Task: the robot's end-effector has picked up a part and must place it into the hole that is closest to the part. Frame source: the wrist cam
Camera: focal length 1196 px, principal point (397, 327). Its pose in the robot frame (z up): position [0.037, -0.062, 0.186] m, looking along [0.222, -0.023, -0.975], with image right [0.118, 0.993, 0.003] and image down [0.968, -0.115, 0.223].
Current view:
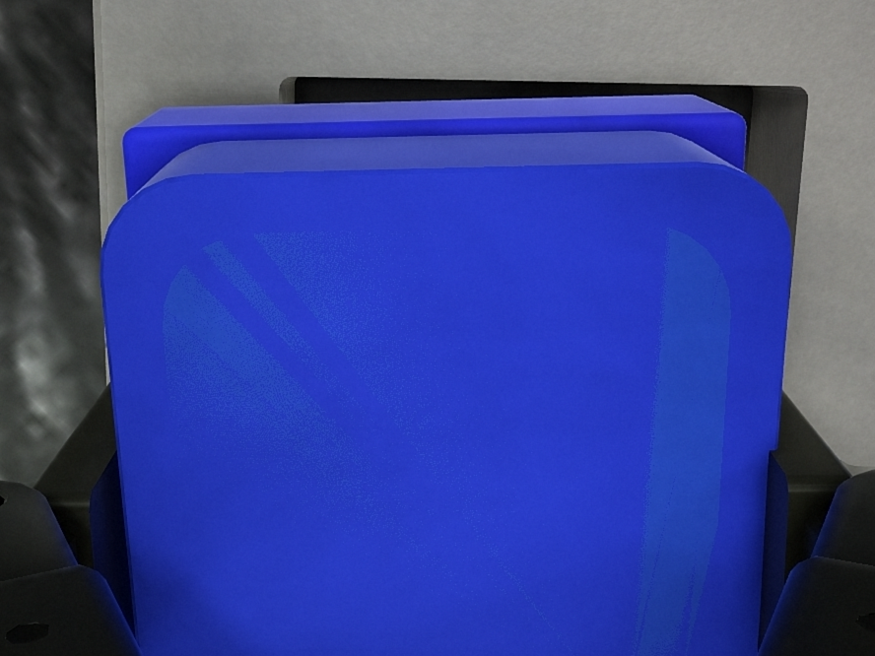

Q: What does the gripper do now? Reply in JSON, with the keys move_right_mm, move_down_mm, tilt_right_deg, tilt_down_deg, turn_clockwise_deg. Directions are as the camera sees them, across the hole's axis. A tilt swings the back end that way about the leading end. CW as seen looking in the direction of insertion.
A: {"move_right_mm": 13.2, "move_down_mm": -1.0, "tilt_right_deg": -1, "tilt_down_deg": -4, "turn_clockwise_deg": 2}

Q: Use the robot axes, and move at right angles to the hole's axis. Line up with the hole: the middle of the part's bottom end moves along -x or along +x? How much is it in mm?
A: +x, 1 mm

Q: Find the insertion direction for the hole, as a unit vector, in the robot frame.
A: [0.00, 0.00, -1.00]

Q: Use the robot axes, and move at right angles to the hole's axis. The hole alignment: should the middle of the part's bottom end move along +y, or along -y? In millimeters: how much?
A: +y, 13 mm

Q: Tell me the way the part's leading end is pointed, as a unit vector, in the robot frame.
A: [-0.07, 0.00, -1.00]

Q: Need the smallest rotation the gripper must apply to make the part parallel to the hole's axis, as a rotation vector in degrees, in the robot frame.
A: [0, -4, 0]

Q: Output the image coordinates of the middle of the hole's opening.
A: (533, 339)

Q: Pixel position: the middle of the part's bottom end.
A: (432, 361)

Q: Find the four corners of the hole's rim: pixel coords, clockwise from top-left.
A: (279, 76), (809, 86), (763, 578), (280, 570)

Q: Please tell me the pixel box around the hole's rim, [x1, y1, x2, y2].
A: [279, 76, 809, 578]

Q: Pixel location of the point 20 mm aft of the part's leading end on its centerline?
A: (439, 421)

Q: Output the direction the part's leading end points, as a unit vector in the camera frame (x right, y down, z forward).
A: [-0.01, -0.29, 0.96]

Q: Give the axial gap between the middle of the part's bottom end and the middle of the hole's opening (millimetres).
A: 7 mm

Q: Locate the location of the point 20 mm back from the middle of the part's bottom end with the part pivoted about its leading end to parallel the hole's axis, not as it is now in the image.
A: (438, 408)
